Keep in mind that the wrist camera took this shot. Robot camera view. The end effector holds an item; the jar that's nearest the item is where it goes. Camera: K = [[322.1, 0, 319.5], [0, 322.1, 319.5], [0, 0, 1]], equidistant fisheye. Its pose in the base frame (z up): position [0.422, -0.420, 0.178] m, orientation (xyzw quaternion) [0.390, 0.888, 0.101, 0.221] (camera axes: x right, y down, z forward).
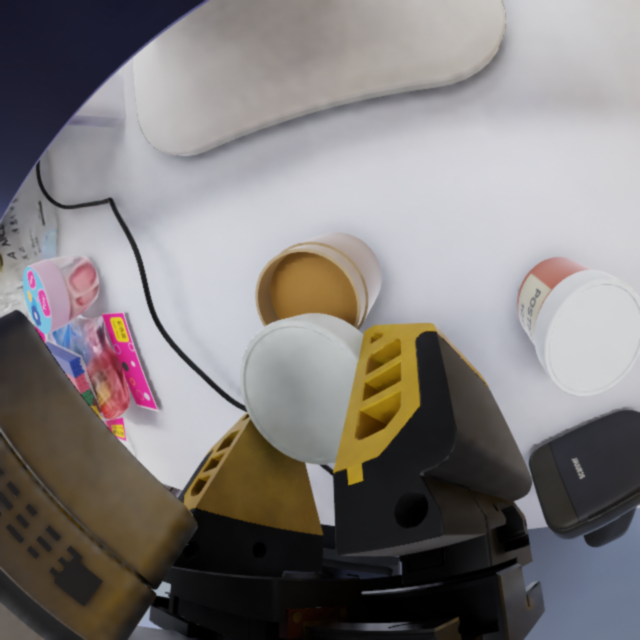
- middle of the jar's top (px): (304, 304)
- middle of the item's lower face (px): (319, 384)
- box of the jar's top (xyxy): [254, 248, 360, 356]
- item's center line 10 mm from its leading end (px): (306, 392)
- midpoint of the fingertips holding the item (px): (321, 372)
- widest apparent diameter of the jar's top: 112 px
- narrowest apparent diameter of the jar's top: 99 px
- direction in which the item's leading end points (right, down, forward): [0.46, -0.15, 0.88]
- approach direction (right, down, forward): [0.31, -0.35, 0.88]
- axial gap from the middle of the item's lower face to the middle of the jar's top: 23 mm
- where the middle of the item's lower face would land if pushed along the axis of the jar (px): (336, 356)

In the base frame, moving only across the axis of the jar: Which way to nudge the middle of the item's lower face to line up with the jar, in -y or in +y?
-y

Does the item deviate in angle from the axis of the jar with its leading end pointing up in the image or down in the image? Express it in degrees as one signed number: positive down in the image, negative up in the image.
11

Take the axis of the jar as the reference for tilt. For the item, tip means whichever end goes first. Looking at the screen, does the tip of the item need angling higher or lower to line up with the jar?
Higher

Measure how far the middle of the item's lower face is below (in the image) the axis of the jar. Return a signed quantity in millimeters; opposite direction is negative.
23

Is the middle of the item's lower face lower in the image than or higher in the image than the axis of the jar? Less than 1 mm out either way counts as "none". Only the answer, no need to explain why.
lower

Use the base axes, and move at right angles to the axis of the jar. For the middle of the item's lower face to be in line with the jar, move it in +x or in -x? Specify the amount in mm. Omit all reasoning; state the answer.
8 mm -x

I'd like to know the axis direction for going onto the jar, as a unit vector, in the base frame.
[0.00, 0.00, -1.00]

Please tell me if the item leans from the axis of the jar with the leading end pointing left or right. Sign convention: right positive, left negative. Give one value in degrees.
10

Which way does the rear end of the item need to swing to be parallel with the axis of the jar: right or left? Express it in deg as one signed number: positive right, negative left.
10

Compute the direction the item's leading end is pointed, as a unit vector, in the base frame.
[0.04, 0.25, -0.97]

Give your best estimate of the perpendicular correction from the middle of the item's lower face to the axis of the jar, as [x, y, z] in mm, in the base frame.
[-8.5, -25.3, 0.0]
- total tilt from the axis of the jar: 15°
